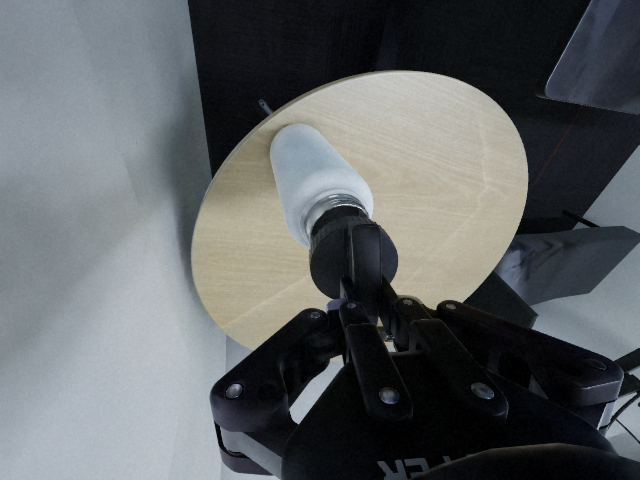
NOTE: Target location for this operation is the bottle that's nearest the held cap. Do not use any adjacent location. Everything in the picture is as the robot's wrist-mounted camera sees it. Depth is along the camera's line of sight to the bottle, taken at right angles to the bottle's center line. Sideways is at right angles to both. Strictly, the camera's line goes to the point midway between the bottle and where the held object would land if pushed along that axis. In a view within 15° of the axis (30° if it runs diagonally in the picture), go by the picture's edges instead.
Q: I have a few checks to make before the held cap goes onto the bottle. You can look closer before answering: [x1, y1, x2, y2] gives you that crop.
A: [190, 140, 420, 370]
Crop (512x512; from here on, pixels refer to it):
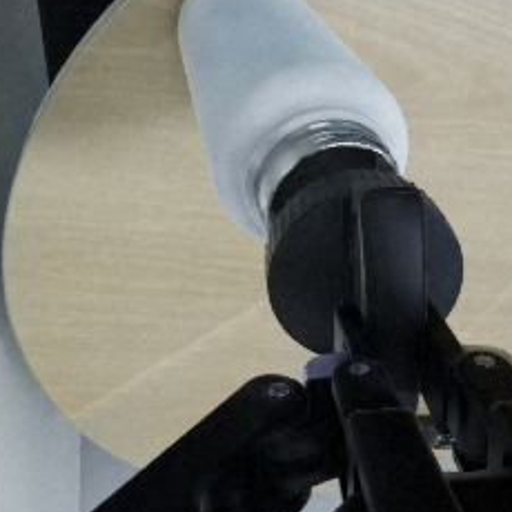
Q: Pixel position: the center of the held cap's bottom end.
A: (356, 254)
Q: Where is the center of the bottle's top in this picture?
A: (335, 207)
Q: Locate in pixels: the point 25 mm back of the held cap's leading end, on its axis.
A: (368, 288)
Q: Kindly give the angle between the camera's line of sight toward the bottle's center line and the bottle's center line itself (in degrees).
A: 38
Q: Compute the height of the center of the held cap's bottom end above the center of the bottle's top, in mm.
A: 20
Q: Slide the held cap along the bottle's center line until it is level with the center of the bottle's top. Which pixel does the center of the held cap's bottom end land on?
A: (340, 223)
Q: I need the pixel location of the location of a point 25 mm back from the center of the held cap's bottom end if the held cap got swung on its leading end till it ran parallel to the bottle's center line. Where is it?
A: (379, 299)
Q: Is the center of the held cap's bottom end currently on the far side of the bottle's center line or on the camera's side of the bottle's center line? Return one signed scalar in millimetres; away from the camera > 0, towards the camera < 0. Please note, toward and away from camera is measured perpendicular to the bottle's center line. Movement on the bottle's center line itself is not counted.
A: 8
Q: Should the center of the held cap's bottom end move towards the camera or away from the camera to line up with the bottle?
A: towards
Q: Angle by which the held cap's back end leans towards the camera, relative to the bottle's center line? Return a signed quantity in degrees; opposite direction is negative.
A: 15
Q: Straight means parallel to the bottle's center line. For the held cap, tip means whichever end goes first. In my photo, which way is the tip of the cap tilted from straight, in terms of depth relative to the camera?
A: Away from the camera
